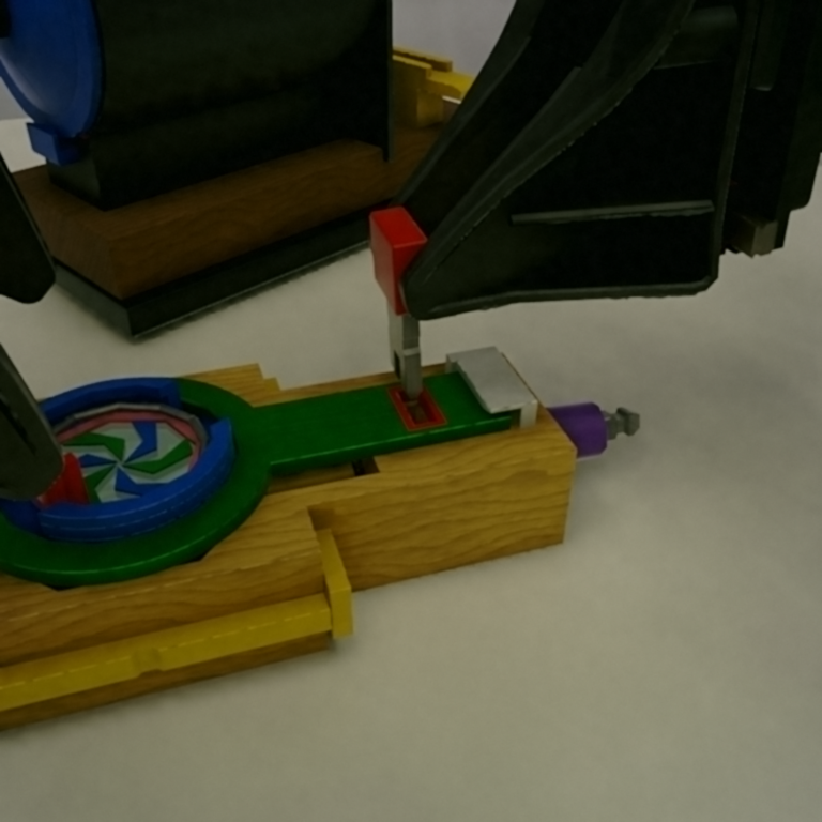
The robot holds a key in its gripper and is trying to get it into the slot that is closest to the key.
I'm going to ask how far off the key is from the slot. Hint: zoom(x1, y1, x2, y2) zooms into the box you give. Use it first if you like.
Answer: zoom(240, 190, 540, 490)
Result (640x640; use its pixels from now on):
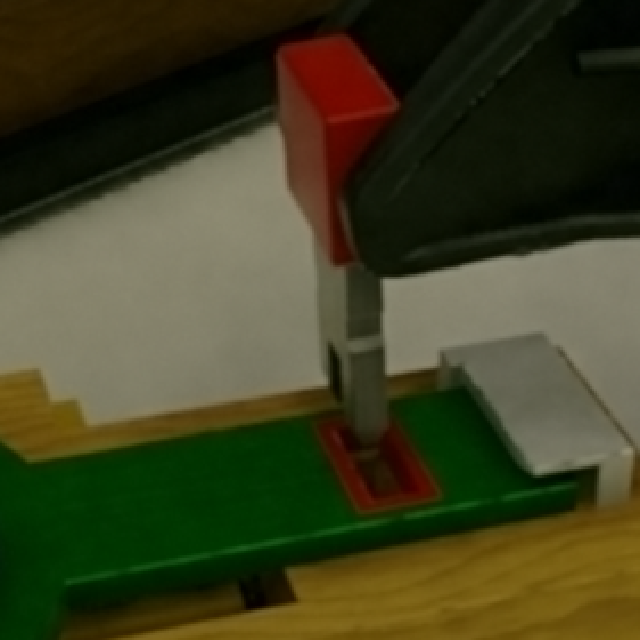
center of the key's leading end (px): [355, 419]
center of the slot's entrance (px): [375, 459]
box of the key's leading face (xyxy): [328, 388, 382, 451]
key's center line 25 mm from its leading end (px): [347, 264]
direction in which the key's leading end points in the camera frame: [0.04, 0.79, 0.61]
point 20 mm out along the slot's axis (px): [376, 337]
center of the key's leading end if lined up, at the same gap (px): [375, 423]
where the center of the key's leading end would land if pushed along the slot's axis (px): [355, 454]
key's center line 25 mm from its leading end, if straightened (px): [355, 261]
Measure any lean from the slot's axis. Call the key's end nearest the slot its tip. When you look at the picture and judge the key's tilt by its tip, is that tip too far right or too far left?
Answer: The tip is too far right.
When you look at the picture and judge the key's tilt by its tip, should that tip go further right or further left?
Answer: The tip should go further left.
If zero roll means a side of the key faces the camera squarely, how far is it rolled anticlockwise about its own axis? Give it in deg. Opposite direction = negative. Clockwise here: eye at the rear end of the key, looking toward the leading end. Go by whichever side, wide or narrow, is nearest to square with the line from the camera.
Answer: 16
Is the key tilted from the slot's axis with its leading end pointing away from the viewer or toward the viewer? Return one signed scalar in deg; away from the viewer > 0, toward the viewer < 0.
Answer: 2
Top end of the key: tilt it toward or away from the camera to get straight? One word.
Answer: away
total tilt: 3°
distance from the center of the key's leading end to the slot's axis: 3.0 mm
